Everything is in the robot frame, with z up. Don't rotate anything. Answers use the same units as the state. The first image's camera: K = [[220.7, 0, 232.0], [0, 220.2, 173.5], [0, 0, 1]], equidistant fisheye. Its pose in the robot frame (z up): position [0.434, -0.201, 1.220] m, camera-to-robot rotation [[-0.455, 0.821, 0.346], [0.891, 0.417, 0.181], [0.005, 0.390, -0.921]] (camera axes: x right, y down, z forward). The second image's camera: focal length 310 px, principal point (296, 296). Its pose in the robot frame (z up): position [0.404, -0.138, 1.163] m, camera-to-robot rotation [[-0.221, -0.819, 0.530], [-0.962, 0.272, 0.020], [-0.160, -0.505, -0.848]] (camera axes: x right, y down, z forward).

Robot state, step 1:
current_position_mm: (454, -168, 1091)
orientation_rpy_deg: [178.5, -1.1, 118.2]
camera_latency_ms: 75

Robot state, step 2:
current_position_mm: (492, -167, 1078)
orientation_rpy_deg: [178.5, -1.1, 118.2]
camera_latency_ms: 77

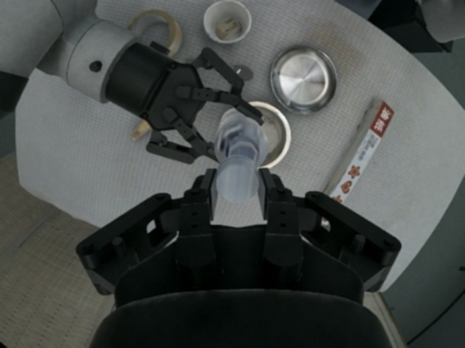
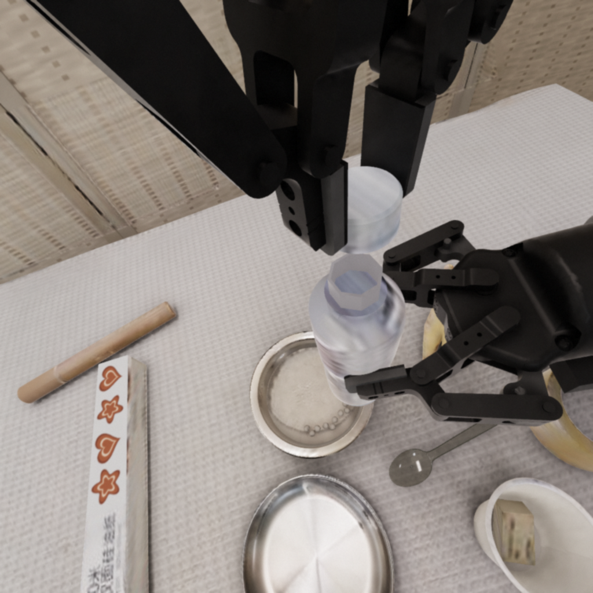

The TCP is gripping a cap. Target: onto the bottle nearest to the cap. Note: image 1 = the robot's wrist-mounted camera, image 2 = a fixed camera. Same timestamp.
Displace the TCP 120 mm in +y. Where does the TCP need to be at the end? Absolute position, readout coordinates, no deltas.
(492, -47, 1078)
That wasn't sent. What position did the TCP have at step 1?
(454, -168, 1091)
